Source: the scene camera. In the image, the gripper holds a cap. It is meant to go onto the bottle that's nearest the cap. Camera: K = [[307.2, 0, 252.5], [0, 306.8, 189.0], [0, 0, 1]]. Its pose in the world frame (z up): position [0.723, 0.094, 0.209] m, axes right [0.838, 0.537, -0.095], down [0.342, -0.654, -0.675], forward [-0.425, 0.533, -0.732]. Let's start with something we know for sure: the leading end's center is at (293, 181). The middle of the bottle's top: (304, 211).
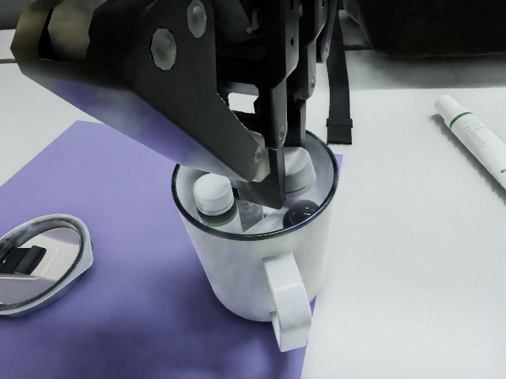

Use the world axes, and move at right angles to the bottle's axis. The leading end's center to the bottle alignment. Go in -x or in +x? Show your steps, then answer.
Move right ≈ 5.9 mm, along [0.90, 0.44, 0.00]
Move away from the camera ≈ 0.3 mm, along [-0.44, 0.90, 0.00]
x: 5.9 × 0.9 + 0.3 × -0.44 = 5.2 mm
Final answer: +x

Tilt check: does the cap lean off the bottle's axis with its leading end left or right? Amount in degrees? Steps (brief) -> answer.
Leading end at (293, 181)
10 mm back along its center line: (288, 166)
If it were straight, that would be at (293, 166)
The difference has a component of 5.5 px left
At about 2.22 px/mm, that's 5.5 / 2.22 = 2.5 mm
Its rear end leans asin(2.5 / 10) = 14° that way, so its leading end points right
Final answer: Right, 14°

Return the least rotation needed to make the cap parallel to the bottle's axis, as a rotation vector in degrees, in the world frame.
[-3, 14, 0]

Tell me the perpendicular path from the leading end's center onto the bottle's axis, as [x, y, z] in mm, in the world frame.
[5.2, 2.8, 0.0]

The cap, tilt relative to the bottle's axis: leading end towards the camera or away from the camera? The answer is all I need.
Towards

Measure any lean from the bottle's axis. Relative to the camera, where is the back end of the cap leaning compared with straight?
Away from the camera

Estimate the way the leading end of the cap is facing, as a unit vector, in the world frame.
[0.25, 0.05, -0.97]

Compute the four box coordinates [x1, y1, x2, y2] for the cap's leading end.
[271, 166, 316, 198]

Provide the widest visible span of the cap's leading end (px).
46 px

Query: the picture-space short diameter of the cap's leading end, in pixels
29 px

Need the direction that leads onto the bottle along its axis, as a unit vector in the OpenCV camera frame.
[0.10, 0.68, 0.73]

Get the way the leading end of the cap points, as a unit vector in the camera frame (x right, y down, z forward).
[0.33, 0.70, 0.63]

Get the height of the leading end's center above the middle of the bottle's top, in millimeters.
22.3 mm

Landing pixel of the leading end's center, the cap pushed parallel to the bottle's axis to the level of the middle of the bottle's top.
(293, 211)
